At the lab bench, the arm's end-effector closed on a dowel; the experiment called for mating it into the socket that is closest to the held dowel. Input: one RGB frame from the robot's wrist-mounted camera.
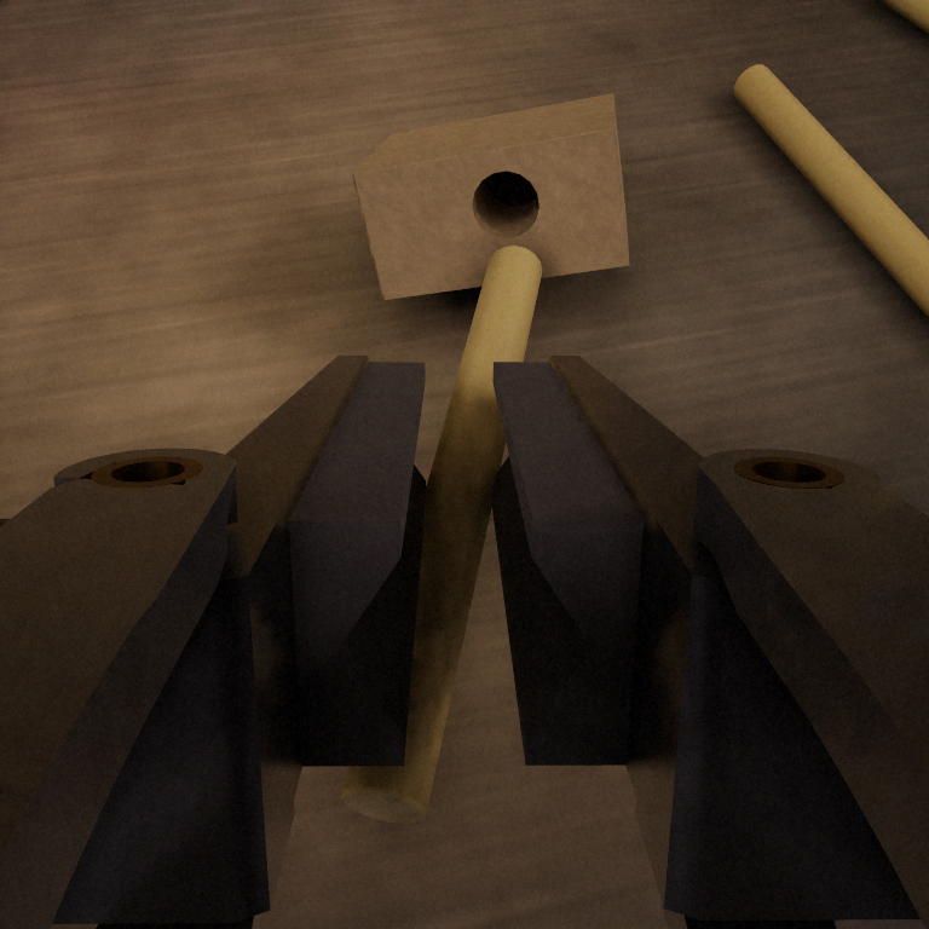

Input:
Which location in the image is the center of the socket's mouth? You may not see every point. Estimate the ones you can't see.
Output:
(505, 205)

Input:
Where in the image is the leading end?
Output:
(515, 266)

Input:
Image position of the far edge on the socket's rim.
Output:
(496, 237)

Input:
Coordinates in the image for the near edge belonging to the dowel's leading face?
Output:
(522, 245)

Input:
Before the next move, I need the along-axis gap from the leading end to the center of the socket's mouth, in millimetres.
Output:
3

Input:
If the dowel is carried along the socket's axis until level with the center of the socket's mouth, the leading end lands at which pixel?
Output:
(516, 262)

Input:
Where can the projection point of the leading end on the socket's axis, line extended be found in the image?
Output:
(504, 209)

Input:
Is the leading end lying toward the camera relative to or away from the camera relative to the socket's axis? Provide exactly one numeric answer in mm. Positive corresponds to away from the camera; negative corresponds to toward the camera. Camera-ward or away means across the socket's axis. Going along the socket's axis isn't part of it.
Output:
9

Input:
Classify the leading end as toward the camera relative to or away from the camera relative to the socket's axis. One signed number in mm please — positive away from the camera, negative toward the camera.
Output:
9

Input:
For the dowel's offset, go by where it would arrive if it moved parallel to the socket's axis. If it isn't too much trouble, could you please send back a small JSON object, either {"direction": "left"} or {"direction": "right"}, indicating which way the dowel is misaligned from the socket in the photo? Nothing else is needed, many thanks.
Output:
{"direction": "right"}

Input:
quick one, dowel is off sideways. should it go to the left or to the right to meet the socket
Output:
to the left

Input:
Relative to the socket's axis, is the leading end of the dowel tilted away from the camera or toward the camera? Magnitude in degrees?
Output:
19° toward

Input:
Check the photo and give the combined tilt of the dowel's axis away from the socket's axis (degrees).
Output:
19
